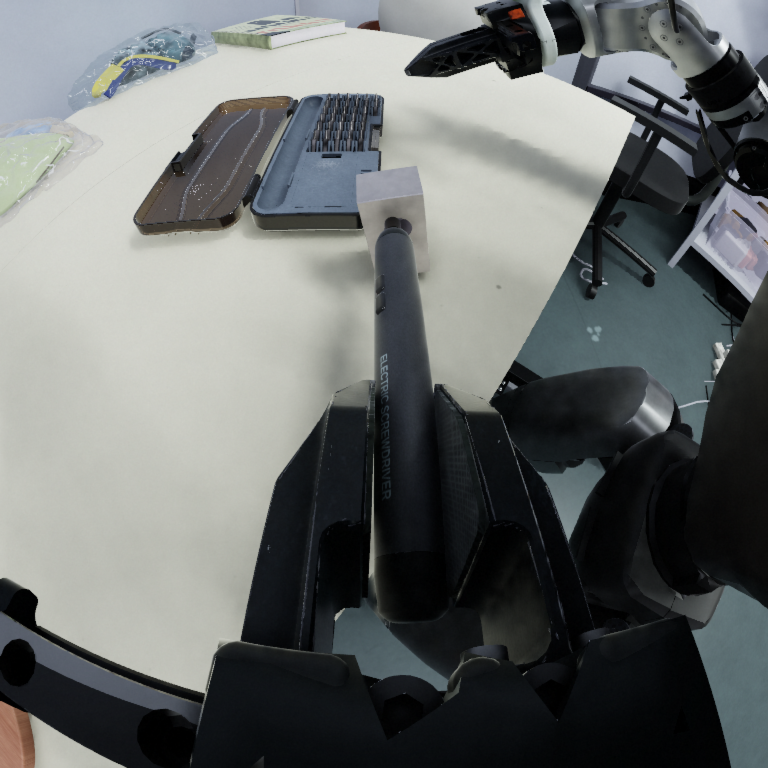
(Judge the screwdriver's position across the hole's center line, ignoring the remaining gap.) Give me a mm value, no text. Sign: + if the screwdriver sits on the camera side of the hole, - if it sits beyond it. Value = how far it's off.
5.5

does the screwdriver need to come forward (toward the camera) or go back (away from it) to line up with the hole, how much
back, 5.5 mm

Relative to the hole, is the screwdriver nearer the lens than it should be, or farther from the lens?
Nearer

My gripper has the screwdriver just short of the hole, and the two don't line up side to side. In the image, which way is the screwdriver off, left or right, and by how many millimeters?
Left, 2.4 mm

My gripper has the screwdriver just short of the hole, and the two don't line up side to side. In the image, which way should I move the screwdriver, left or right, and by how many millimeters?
Right, 2.4 mm

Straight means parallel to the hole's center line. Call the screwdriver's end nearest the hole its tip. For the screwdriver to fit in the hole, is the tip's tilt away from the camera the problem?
Yes

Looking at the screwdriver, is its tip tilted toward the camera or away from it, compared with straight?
away
